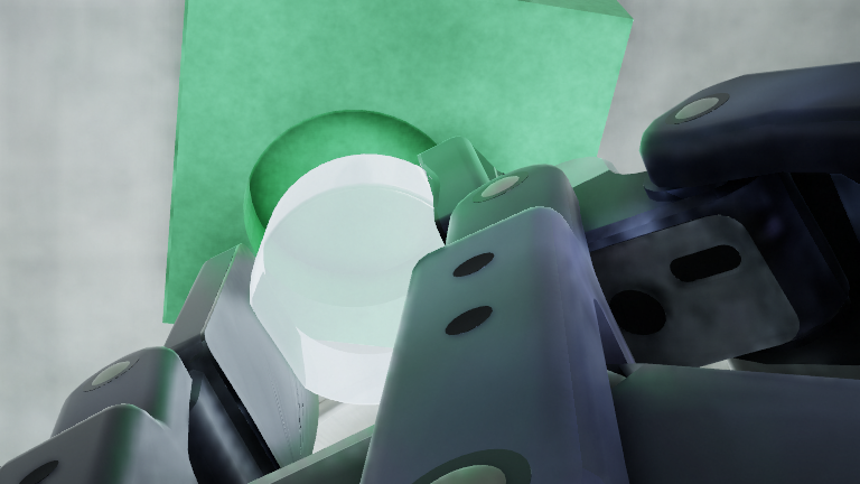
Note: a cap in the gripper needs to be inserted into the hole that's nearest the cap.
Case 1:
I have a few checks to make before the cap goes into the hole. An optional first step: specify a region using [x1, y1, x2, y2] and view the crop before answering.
[150, 10, 550, 410]
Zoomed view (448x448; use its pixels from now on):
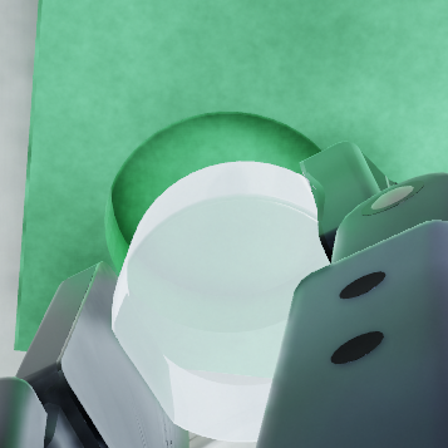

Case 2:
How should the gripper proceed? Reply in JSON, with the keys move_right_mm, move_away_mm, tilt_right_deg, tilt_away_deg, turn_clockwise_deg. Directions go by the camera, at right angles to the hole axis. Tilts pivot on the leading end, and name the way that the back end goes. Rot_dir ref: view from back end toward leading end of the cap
{"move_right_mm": -1.9, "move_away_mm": 0.2, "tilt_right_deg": 1, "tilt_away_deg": 11, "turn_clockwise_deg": 0}
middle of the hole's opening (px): (228,227)
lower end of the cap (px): (245,276)
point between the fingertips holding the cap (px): (248,287)
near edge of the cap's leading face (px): (242,161)
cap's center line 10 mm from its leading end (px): (245,301)
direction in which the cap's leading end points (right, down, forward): [-0.06, -0.28, 0.96]

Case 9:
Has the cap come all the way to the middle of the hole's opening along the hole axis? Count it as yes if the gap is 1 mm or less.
no
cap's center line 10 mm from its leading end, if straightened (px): (246,316)
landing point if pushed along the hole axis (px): (243,225)
